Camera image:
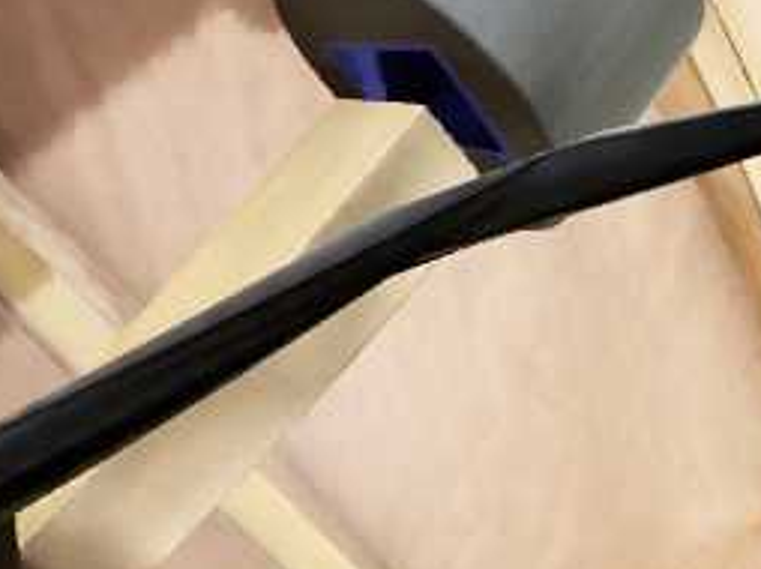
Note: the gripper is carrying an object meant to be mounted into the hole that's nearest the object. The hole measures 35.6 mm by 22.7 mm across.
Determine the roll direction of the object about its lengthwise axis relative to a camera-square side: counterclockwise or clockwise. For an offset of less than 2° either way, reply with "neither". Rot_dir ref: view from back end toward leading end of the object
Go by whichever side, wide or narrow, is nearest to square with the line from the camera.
clockwise

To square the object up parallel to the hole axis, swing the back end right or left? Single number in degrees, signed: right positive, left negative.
-1

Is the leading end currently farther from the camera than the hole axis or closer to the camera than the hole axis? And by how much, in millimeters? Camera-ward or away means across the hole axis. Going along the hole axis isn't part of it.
farther, 2.4 mm

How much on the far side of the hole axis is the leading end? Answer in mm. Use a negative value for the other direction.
2.4
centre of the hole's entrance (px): [411, 96]
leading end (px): [410, 141]
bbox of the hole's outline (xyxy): [328, 49, 504, 153]
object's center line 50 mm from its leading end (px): [228, 348]
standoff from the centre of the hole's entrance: 5.7 mm
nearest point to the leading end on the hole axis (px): [392, 118]
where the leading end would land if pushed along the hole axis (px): [429, 119]
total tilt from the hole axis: 1°
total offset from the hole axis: 5.6 mm
